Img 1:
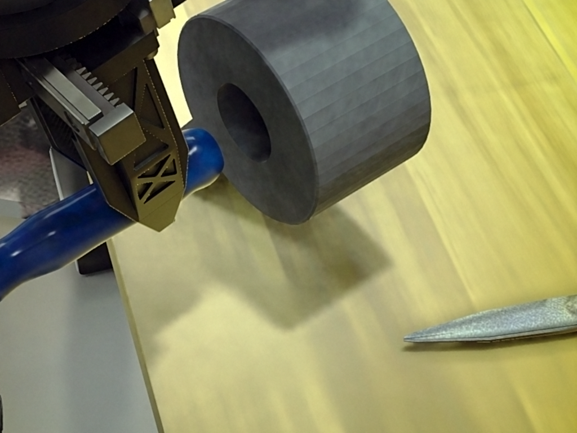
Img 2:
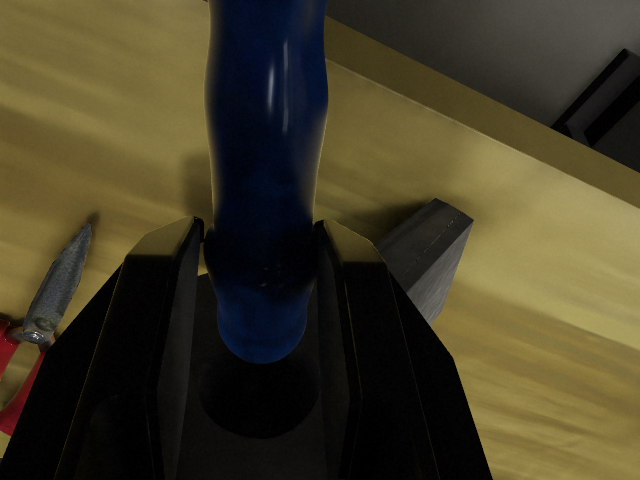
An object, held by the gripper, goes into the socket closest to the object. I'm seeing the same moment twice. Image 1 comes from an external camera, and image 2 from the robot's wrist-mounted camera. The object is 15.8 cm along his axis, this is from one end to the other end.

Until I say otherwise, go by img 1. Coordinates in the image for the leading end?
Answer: (211, 148)
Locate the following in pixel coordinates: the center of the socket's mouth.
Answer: (243, 123)
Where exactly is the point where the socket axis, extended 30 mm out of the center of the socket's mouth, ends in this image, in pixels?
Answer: (165, 166)
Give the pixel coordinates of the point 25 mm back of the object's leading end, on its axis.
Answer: (145, 186)
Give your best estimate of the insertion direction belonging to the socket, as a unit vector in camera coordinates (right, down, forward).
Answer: [0.78, -0.47, 0.41]
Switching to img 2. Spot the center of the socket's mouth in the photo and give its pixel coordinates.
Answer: (259, 381)
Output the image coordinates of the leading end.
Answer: (261, 337)
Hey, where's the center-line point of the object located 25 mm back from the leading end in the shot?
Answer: (263, 257)
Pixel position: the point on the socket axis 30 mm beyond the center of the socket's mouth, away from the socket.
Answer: (261, 298)
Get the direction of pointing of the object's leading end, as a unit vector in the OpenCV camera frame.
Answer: [-0.08, 0.71, 0.70]
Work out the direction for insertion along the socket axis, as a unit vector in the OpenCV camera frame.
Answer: [-0.08, 0.70, 0.71]
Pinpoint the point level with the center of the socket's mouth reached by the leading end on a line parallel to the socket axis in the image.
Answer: (261, 369)
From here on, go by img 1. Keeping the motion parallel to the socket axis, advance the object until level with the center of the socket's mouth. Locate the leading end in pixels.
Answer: (243, 130)
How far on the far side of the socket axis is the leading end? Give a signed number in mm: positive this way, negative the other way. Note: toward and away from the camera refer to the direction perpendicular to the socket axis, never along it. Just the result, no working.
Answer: 2.6
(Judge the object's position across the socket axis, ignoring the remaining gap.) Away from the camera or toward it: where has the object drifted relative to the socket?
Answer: Away from it
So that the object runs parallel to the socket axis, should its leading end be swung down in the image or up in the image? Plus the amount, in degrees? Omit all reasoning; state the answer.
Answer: 0°
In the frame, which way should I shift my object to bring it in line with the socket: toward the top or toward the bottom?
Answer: top
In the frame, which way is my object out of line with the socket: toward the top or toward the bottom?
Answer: bottom
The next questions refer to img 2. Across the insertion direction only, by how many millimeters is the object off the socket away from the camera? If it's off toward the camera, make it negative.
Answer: +3.4 mm
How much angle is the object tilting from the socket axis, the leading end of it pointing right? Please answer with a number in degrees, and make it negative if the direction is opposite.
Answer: 0
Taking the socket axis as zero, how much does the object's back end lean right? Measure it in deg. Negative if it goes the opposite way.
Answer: 0
